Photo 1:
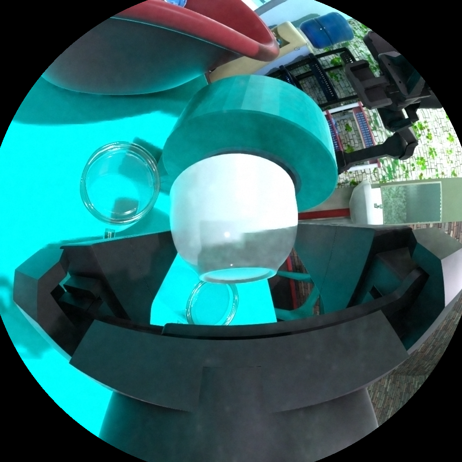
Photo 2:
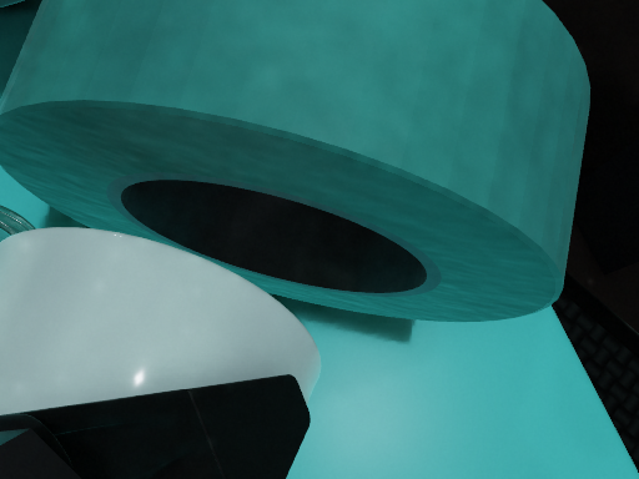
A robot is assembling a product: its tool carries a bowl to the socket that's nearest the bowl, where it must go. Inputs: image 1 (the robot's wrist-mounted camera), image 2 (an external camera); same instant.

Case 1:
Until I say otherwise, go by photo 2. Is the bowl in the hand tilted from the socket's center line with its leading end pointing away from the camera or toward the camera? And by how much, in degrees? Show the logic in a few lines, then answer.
If it were straight, the bowl would be seen about 85° from end-on
It's seen about 67° from end-on
Its tail end leans 85 - 67 = 18° toward the camera, so its leading end points away from the camera
So: away, 18°
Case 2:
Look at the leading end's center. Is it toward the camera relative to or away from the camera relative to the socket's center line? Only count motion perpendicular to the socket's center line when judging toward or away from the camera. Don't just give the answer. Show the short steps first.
Photo 2: leading end at [156, 329], socket at [273, 245]
Photo 1: leading end at [232, 203], socket at [247, 183]
Let g be the gap along the axis, d the offset away from photo 2's camera, and s the offset to the right in photo 2
s ≈ -22.8 mm
In photo 2 it looks 27.4 mm out along the axis: 0.97 g + 0.24 d + 0.02 s = 27.4
In photo 1 it looks -7.3 mm across the axis (right is positive): -0.78 d + 0.63 s = -7.3
Solving: g = 31.0 mm, d = -9.1 mm
So: toward
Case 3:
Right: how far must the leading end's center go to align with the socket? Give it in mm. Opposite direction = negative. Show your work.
Leading end at [156, 329], socket at [273, 245]
Gap along the axis ≈ 30.9 mm
Pushed straight in, it lands at [193, 213]
Its miss has a component of 86.6 px left
Scale that way ≈ 3.79 px/mm
Offset = 86.6 / 3.79 = 22.8 mm
So: 22.8
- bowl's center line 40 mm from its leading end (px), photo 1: [236, 261]
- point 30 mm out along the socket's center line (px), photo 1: [241, 215]
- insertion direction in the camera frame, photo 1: [0.18, -0.96, 0.23]
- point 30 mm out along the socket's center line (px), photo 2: [244, 352]
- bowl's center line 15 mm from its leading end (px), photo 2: [134, 386]
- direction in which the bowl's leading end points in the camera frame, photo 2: [0.20, -0.80, 0.57]
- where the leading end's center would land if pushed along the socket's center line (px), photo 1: [240, 166]
